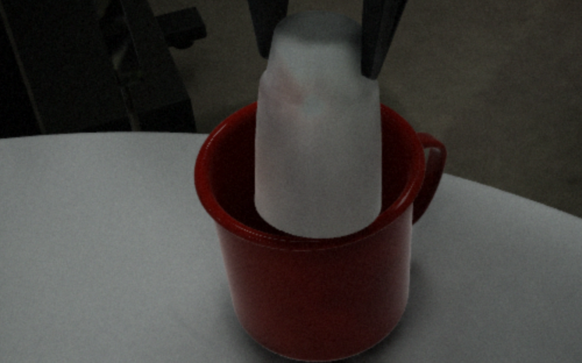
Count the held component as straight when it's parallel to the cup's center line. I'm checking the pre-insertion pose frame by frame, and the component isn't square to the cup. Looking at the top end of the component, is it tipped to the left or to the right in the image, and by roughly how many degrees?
To the right, about 6°
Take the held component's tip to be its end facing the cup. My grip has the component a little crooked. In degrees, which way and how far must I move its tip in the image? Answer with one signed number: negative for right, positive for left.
-6°
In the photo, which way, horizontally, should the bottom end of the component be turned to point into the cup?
Right
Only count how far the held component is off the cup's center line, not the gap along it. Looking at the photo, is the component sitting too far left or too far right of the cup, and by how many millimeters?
Too far right, 2 mm
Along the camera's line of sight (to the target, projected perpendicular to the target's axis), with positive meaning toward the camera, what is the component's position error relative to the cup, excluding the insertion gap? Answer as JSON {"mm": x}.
{"mm": 38}
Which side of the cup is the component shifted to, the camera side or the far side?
The camera side, 38 mm.
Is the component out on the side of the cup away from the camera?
No
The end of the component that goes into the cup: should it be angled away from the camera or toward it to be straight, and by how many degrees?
Away from the camera, 11°
